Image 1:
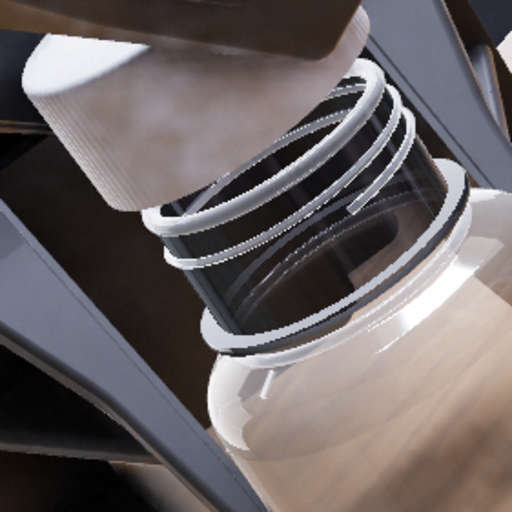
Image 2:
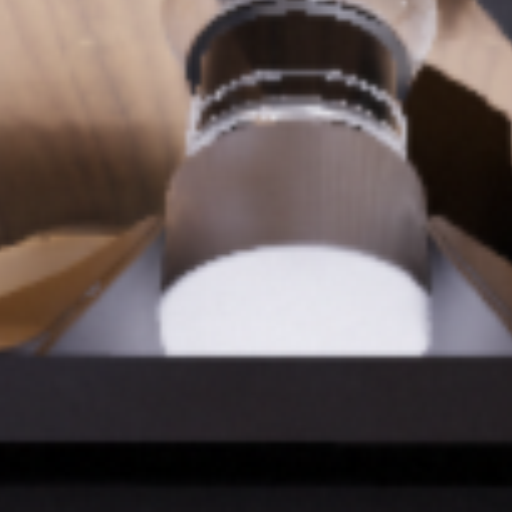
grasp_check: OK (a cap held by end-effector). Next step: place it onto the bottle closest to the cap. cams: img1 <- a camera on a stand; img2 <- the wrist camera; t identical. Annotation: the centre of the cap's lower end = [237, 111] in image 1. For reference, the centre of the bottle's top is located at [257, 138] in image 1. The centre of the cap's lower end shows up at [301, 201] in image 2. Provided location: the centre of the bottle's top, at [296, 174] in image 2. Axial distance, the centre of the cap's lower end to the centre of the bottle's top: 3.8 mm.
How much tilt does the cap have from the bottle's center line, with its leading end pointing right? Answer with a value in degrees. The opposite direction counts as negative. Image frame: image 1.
+3

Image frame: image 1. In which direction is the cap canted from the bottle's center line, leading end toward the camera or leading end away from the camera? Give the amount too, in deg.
Away, 1°
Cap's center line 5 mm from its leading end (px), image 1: [213, 77]
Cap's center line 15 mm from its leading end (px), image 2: [302, 307]
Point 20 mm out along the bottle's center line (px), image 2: [294, 318]
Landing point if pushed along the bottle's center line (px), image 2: [301, 176]
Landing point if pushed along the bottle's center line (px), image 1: [254, 137]

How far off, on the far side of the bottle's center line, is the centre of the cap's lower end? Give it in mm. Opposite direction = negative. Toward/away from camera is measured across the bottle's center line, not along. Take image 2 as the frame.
+0.4

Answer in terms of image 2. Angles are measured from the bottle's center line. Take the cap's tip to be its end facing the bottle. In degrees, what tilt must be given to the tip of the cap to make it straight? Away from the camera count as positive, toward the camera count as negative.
-3°

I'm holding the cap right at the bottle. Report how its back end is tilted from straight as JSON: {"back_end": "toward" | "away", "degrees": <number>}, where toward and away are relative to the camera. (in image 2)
{"back_end": "toward", "degrees": 3}
